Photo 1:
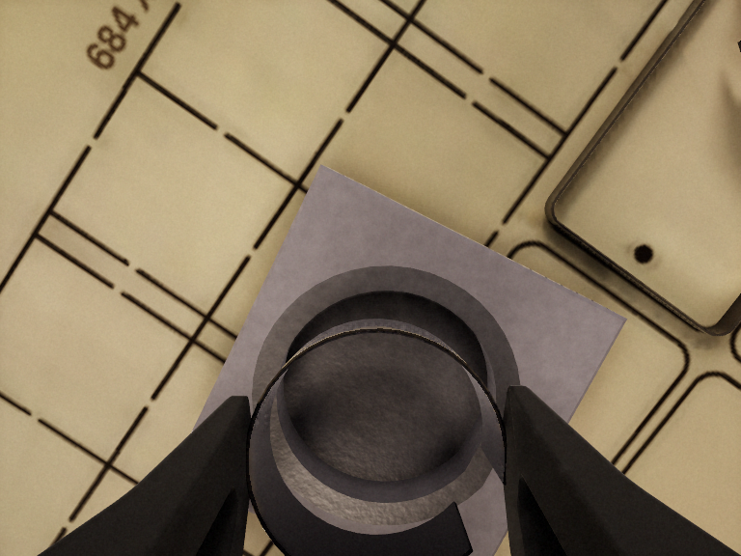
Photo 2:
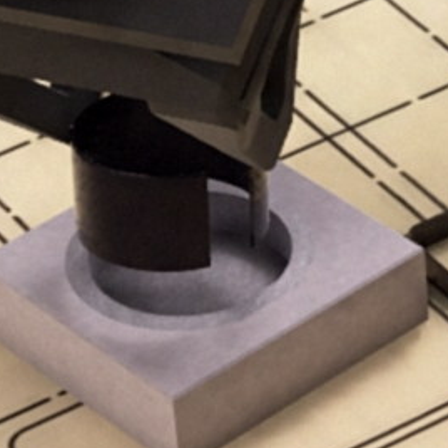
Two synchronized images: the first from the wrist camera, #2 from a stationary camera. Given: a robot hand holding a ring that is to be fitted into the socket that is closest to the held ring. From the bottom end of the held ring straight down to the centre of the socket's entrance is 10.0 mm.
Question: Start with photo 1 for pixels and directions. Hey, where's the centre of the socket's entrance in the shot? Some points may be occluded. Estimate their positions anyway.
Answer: (386, 399)

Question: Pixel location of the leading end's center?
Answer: (376, 428)

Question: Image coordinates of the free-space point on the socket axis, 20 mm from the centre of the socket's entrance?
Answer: (388, 433)

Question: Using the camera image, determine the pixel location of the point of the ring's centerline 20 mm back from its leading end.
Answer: (376, 456)

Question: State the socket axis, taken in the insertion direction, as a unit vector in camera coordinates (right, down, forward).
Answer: [0.01, -0.14, 0.99]

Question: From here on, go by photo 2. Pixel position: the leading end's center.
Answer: (172, 222)

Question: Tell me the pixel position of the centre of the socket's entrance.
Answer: (189, 252)

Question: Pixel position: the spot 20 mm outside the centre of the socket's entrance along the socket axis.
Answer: (182, 180)

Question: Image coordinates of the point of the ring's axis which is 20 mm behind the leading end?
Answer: (168, 143)

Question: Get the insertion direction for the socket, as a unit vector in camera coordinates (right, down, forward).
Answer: [0.06, 0.79, 0.61]

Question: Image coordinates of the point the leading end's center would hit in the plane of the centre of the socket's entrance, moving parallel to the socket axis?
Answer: (176, 257)

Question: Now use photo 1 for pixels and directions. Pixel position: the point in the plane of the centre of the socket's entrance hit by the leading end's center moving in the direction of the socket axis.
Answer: (375, 411)

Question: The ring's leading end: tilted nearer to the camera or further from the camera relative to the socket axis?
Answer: further

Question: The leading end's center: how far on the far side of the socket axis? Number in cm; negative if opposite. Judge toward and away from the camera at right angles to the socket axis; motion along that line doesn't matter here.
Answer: 0.27

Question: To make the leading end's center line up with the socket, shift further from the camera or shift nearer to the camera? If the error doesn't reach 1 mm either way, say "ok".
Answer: nearer

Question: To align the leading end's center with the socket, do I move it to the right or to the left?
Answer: right

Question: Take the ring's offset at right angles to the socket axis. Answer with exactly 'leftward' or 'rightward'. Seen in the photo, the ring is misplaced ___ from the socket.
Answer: leftward

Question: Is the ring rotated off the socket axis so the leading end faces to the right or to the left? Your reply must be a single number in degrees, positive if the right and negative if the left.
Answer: -0.3
